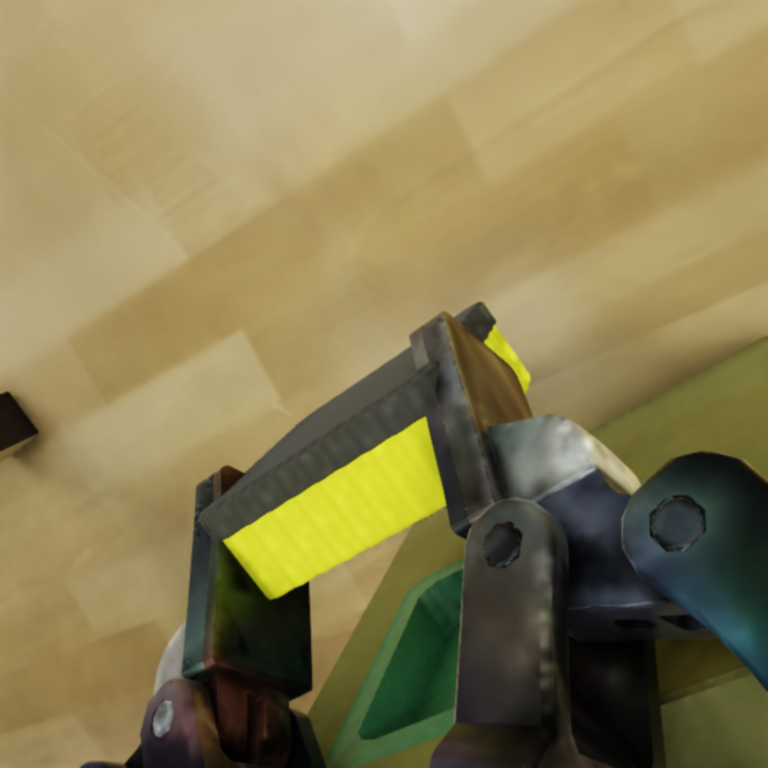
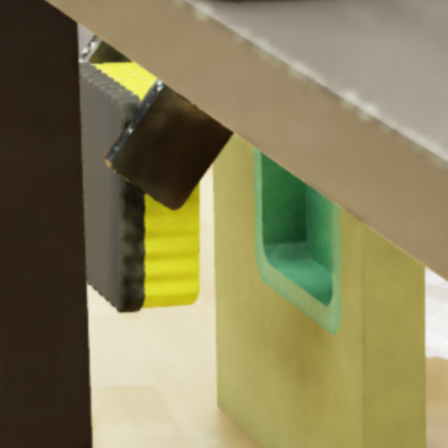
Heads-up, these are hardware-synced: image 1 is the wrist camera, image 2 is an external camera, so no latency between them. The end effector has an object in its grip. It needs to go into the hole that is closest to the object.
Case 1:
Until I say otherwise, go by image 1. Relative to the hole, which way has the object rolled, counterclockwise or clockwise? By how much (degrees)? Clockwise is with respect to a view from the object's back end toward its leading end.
0 degrees

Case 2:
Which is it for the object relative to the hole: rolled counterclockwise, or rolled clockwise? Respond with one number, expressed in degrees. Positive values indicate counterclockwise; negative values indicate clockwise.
0

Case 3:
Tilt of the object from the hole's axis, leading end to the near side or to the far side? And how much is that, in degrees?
Far side, 1 degree

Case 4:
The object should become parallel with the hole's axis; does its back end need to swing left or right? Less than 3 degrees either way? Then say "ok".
ok

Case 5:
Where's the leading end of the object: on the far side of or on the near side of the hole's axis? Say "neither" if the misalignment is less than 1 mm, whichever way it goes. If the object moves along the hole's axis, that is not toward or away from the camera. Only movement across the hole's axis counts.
Near side

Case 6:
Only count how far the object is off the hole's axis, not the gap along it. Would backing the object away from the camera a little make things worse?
No
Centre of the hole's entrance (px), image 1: (495, 609)
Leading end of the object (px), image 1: (408, 482)
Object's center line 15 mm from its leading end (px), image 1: (361, 418)
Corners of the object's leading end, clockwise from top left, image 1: (351, 484), (535, 373), (502, 479), (255, 612)
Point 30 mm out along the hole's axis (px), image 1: (408, 486)
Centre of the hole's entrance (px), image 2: (295, 180)
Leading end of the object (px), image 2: (169, 180)
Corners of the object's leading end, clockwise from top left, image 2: (139, 57), (202, 98), (201, 309), (139, 257)
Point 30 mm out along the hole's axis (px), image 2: (176, 190)
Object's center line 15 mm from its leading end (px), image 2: (109, 184)
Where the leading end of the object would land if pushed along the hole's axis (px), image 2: (293, 169)
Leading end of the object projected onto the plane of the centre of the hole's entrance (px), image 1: (501, 612)
